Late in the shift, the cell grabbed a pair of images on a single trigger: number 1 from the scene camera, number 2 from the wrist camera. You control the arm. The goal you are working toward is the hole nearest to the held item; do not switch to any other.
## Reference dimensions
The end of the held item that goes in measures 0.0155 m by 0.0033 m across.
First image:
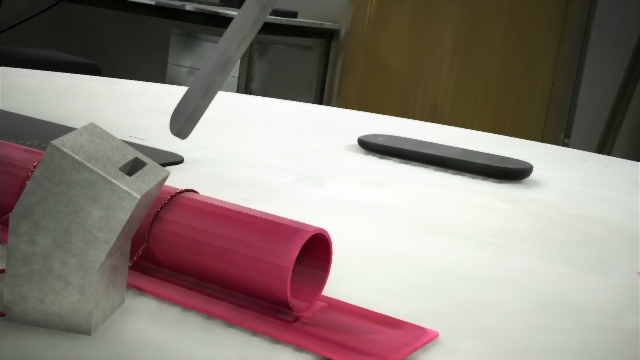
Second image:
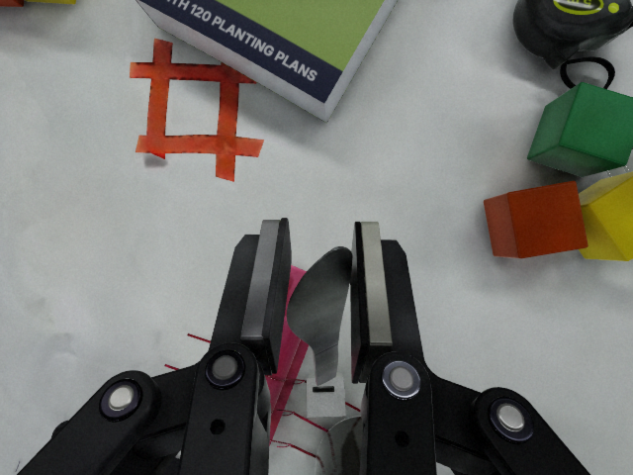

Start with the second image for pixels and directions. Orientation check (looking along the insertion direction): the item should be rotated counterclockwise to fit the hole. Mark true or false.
False

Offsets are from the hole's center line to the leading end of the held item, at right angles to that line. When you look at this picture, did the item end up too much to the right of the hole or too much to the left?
right

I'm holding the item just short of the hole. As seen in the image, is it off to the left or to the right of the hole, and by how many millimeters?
To the right, 2.0 mm

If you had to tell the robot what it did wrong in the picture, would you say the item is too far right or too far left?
I'd say it's too far right.

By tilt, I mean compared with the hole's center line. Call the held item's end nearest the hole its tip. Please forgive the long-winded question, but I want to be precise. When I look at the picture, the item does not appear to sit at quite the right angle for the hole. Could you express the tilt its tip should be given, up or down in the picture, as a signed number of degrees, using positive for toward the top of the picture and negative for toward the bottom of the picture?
+2.2°

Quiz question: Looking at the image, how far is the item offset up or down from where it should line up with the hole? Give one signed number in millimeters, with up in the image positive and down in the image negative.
+5.5 mm

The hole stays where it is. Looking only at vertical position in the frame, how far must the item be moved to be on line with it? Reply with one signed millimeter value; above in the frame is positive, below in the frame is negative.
-5.5 mm

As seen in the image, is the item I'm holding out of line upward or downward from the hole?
upward
